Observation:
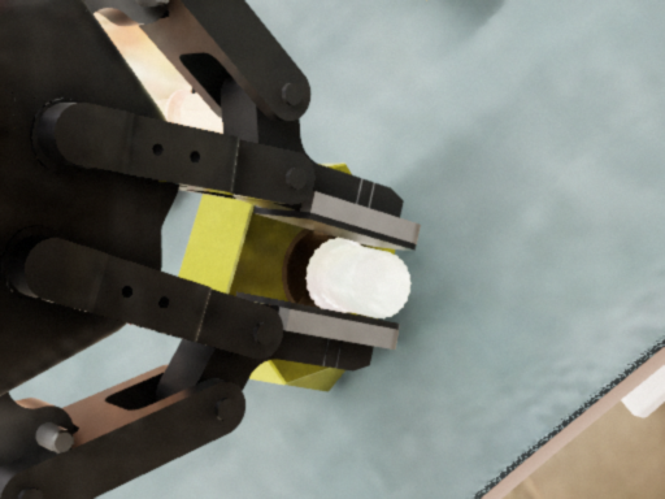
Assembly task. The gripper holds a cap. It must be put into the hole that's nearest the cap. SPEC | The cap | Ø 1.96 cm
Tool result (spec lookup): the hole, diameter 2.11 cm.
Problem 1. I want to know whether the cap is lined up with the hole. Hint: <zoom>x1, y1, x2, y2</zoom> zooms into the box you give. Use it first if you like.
<zoom>210, 170, 440, 400</zoom>
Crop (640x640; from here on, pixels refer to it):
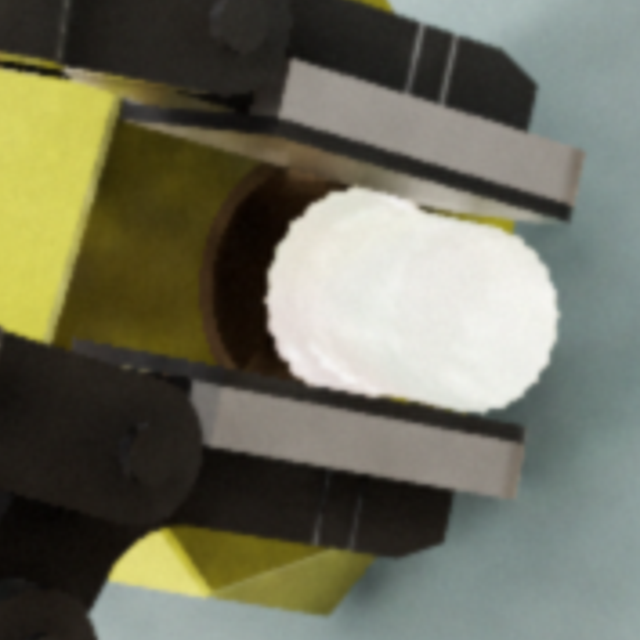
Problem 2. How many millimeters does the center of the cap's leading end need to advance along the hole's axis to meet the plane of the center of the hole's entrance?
4 mm
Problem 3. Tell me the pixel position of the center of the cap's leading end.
(350, 291)
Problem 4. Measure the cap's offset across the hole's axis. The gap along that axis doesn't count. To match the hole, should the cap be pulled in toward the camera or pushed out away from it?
Pulled in
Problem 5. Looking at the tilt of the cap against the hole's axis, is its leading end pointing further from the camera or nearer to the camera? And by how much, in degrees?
Further, 11 degrees
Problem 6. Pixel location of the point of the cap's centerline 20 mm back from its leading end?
(470, 310)
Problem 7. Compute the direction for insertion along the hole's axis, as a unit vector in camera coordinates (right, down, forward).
[-0.69, -0.03, 0.73]
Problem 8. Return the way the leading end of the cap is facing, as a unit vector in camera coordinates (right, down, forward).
[-0.53, -0.07, 0.85]
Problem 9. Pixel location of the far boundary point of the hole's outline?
(378, 288)
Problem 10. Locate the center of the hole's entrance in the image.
(296, 283)
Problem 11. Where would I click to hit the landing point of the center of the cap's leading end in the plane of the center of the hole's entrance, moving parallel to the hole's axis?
(320, 289)
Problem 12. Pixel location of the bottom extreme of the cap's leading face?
(340, 397)
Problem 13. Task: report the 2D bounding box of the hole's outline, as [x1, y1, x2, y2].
[212, 169, 377, 396]
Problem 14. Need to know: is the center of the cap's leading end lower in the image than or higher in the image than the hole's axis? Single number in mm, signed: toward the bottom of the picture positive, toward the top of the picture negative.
0
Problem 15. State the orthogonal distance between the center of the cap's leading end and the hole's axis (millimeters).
3 mm
